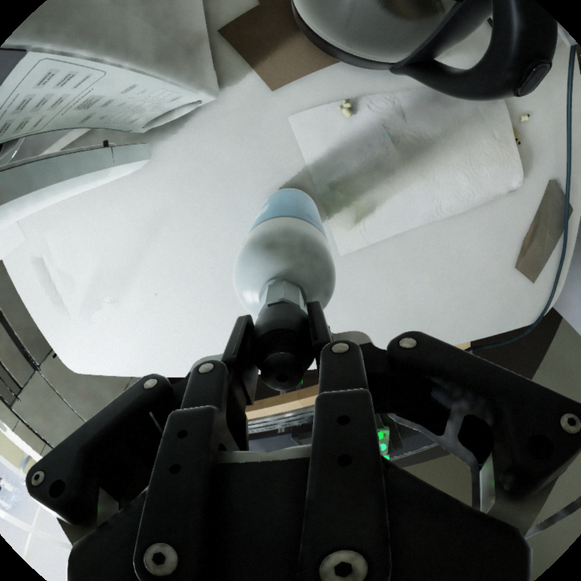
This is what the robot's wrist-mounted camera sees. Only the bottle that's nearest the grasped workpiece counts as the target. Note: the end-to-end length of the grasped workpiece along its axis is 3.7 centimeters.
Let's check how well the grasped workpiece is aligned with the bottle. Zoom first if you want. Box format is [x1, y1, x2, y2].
[220, 250, 380, 410]
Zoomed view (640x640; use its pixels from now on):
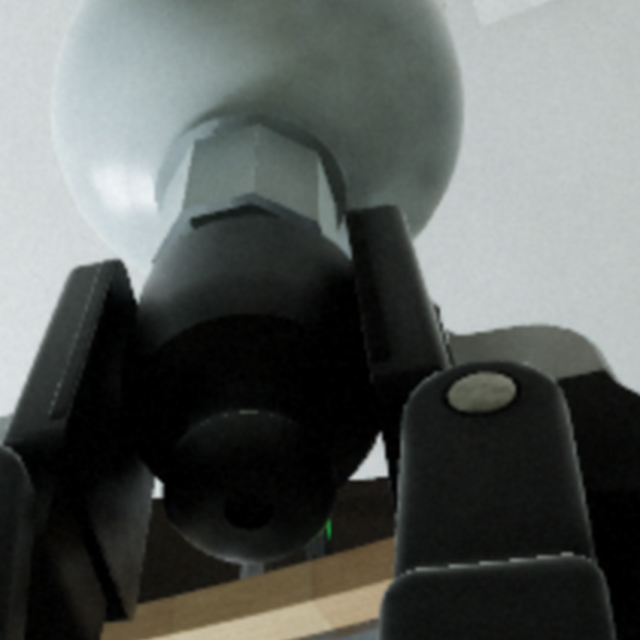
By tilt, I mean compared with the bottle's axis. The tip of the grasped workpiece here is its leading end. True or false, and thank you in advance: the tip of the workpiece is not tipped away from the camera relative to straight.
False
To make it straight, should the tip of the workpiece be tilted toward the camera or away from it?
The tip should be tilted 12° toward the camera.
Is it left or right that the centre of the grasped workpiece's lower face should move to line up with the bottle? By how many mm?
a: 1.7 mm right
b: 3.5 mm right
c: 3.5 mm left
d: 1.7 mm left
d
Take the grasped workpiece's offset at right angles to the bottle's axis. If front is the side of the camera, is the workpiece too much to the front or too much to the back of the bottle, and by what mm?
Too much to the back, 2.7 mm.
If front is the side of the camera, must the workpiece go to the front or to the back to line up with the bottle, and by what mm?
To the front, 2.7 mm.
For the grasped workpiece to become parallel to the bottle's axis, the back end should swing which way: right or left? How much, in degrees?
left, 1 deg
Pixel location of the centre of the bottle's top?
[244, 270]
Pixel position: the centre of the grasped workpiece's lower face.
[255, 319]
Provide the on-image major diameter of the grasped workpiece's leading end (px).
233 px
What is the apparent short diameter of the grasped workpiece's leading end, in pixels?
204 px
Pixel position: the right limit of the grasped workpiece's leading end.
[371, 326]
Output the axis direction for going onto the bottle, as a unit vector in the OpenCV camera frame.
[0.02, -0.52, 0.85]
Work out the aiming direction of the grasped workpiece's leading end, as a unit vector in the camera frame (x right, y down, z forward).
[-0.01, -0.32, 0.95]
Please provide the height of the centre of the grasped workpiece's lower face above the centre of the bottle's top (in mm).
5.8 mm
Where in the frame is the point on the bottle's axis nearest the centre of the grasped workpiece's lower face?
[242, 300]
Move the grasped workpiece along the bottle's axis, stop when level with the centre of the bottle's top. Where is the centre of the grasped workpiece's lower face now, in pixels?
[257, 288]
